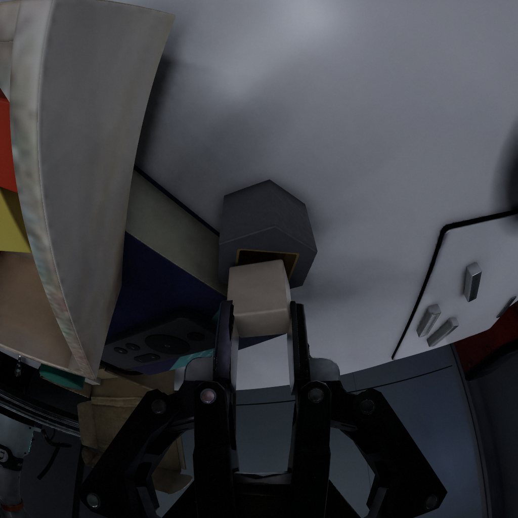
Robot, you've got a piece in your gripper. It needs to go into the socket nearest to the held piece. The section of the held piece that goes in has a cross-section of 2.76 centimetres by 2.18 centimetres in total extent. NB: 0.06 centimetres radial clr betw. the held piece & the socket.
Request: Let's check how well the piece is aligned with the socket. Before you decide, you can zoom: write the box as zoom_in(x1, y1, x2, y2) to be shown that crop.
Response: zoom_in(210, 220, 330, 340)
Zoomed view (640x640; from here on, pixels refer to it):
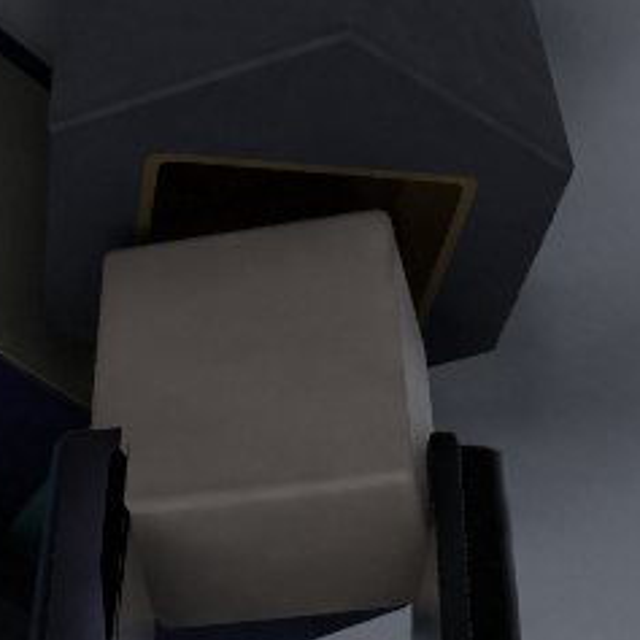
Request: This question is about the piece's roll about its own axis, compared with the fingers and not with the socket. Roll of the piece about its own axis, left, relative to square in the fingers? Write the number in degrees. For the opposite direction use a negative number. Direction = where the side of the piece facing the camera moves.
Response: 13
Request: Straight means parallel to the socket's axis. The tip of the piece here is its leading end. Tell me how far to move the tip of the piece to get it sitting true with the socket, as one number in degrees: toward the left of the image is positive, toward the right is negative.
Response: 3°
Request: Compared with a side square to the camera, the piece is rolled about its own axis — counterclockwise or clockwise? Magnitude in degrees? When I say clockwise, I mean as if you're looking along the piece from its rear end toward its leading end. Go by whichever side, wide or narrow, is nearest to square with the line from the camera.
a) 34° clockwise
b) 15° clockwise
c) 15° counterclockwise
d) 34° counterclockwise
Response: c
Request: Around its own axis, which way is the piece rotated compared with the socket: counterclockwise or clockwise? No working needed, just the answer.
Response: counterclockwise
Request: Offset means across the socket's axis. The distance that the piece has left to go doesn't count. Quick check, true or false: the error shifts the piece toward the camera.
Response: False
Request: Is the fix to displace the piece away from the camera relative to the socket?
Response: No
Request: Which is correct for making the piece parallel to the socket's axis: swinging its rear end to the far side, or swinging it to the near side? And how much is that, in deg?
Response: 1° to the far side
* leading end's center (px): (270, 299)
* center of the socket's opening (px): (294, 253)
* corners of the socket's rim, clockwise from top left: (157, 160), (465, 184), (410, 332), (137, 315)
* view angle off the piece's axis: 51°
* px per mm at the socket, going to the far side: 6.6
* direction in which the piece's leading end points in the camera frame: [0.02, -0.73, 0.68]
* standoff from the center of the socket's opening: 4.3 mm
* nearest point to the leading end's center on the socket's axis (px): (296, 287)
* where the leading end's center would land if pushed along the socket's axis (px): (268, 264)
